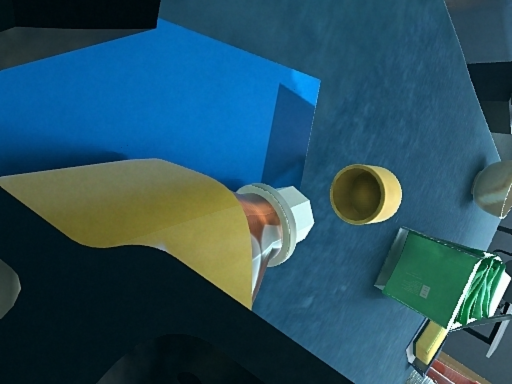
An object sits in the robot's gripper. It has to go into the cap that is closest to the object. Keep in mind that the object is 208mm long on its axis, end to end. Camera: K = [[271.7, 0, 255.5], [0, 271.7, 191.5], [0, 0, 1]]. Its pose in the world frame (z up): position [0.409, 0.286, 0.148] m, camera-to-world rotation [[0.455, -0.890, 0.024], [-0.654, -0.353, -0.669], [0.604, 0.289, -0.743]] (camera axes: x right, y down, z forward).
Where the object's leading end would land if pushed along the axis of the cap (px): [339, 209]
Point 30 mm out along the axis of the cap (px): [316, 195]
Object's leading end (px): [290, 212]
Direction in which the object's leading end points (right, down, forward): [0.71, -0.22, 0.67]
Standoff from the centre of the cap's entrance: 37.0 mm
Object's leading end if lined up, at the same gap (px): [305, 195]
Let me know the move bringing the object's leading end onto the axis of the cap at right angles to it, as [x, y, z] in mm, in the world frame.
[9.3, 3.7, 6.2]
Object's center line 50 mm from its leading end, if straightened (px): [181, 220]
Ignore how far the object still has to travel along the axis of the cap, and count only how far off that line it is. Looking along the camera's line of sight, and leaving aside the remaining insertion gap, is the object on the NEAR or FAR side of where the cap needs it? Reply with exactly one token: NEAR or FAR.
FAR
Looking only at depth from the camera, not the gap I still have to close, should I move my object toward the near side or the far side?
Toward the near side.
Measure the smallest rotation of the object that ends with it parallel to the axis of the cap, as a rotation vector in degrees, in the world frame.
[-7, -3, -11]
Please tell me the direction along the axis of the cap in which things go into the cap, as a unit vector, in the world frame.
[0.37, -0.93, 0.00]
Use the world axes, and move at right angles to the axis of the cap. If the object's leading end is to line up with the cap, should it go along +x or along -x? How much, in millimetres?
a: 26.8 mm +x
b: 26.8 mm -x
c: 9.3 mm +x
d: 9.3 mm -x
c
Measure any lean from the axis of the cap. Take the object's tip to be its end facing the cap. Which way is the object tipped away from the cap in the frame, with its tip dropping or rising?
rising
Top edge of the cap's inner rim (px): [353, 168]
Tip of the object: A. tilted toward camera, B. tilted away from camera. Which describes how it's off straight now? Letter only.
B
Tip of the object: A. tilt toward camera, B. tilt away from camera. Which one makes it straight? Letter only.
A
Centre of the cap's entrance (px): [355, 194]
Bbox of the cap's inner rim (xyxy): [332, 168, 381, 220]
